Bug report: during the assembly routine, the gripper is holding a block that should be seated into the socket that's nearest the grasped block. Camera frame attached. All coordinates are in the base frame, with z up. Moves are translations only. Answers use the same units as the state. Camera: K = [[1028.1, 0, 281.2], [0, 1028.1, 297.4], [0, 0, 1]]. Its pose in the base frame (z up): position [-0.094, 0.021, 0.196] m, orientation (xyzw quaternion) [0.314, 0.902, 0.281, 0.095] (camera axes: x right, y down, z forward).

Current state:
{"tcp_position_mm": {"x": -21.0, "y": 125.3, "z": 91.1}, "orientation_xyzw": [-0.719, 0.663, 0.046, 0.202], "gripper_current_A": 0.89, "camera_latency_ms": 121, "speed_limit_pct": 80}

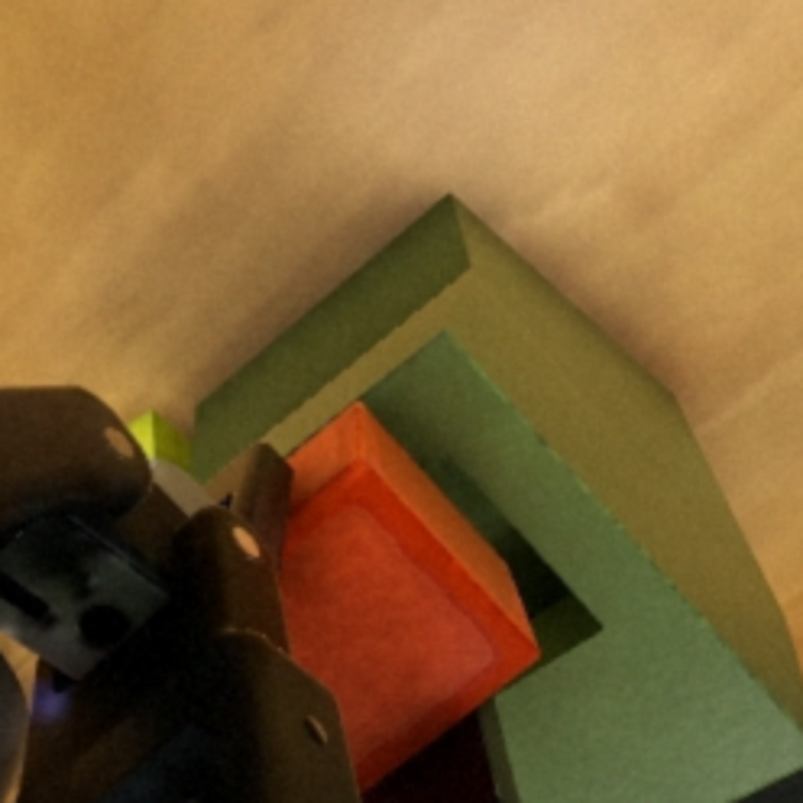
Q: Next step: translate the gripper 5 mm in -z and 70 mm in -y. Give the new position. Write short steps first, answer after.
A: Now at {"x": -21.0, "y": 125.3, "z": 91.1}
Move by {"x": 0.0, "y": -70.0, "z": -5.0}
x: -21.0 + 0.0 = -21.0
y: 125.3 - 70.0 = 55.3
z: 91.1 - 5.0 = 86.1
=> {"x": -21.0, "y": 55.3, "z": 86.1}

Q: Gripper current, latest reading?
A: 0.89 A

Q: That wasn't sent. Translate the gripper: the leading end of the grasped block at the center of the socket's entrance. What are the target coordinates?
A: {"x": -25.6, "y": 145.6, "z": 89.7}
